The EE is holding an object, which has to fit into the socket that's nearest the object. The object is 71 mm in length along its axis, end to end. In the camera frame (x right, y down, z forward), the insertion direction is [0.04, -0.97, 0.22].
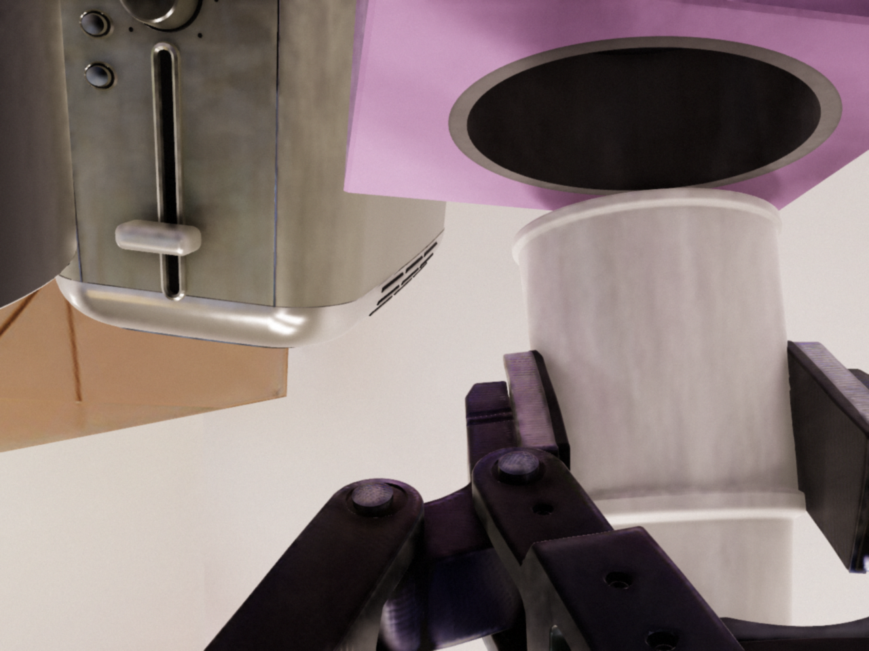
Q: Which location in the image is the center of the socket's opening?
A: [637, 130]

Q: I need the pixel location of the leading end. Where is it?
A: [643, 235]

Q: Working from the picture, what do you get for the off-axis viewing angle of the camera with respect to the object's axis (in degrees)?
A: 71.6

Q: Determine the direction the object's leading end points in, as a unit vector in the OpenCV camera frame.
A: [-0.04, -0.97, 0.24]

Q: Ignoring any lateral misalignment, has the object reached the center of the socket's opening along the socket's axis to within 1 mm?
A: no

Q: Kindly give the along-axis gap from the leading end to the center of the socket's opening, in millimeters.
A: 8.5

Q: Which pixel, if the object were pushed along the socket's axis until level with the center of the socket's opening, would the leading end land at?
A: [643, 189]

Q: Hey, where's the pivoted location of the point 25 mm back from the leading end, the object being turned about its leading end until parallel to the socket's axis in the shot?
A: [644, 376]

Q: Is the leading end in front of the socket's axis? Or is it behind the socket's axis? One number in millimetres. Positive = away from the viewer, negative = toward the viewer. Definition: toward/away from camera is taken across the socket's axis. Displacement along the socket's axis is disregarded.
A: +25.1

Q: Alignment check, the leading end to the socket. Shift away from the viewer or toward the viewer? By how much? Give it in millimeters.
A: 25.1 mm toward

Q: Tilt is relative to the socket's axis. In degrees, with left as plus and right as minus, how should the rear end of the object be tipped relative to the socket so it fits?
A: +5.0°

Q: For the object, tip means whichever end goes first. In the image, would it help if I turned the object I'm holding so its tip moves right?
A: Yes

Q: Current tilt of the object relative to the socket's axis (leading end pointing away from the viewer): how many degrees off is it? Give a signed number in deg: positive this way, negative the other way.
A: +0.2

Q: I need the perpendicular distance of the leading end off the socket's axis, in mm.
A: 25.2

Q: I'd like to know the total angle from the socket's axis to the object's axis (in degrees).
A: 5.0
